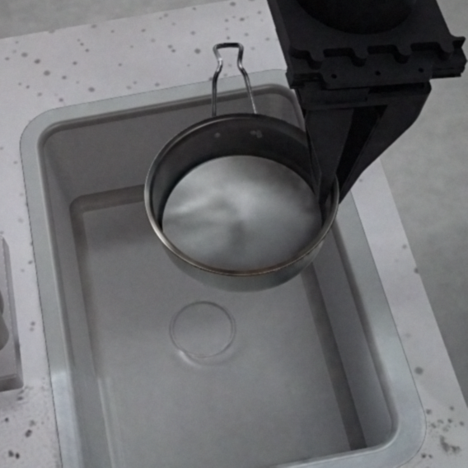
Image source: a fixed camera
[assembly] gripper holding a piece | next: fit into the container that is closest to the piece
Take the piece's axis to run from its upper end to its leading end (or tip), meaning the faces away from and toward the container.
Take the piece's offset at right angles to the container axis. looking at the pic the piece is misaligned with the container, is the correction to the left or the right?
to the left
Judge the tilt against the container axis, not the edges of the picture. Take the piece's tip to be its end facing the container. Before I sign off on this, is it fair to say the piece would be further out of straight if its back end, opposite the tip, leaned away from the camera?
No
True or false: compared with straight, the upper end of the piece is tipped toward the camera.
True
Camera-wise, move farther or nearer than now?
Farther
